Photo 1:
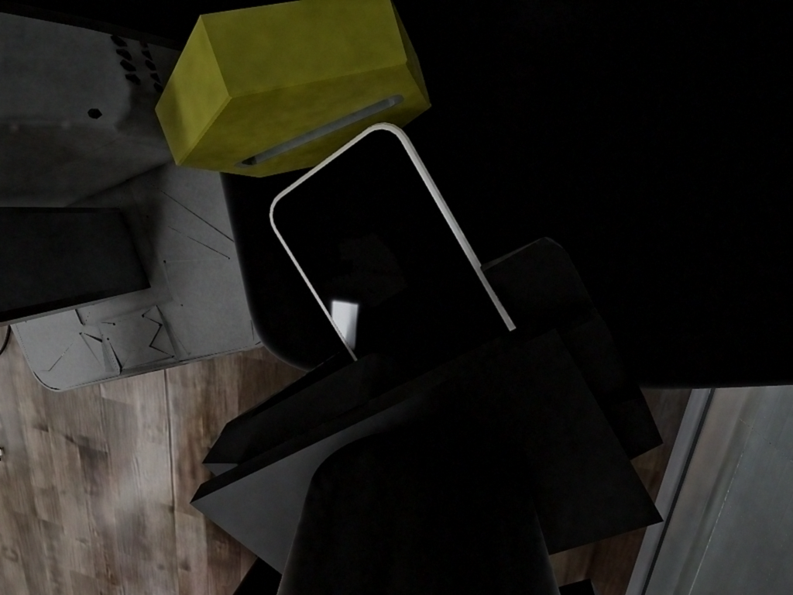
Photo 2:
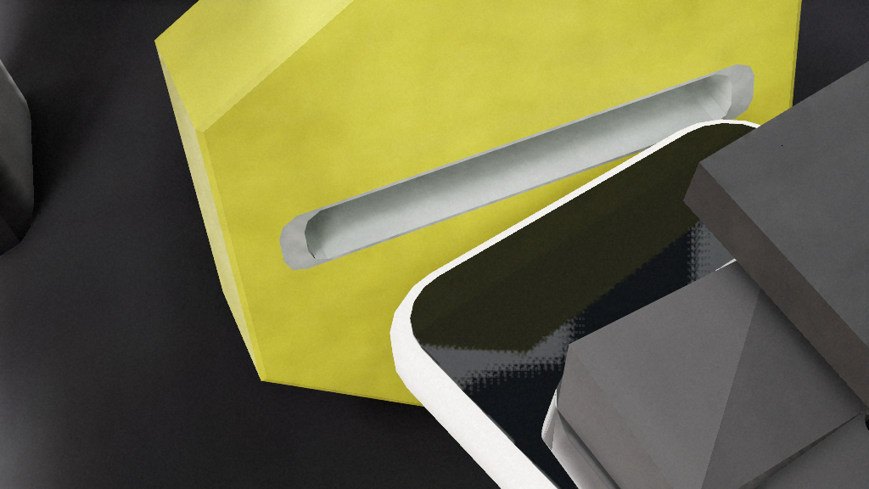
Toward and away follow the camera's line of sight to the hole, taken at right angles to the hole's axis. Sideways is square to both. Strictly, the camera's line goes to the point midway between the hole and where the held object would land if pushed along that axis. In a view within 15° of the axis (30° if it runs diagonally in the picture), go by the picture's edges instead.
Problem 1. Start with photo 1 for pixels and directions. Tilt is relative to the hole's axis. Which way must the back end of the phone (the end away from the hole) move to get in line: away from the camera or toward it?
Away from the camera

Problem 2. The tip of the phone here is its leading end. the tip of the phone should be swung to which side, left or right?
right

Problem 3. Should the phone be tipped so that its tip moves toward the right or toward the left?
Its tip should move toward the right.
